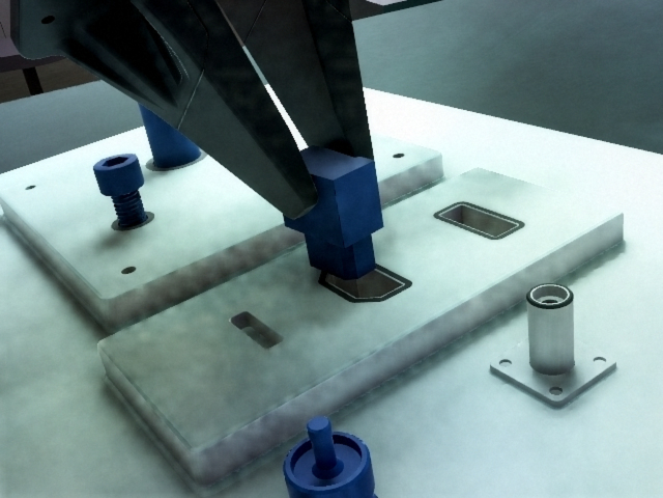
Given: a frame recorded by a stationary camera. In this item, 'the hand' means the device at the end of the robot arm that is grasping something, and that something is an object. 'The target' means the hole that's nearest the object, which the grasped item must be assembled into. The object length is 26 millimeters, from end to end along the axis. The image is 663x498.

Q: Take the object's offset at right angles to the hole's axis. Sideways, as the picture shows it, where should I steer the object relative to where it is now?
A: Further right
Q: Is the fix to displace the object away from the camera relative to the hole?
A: No
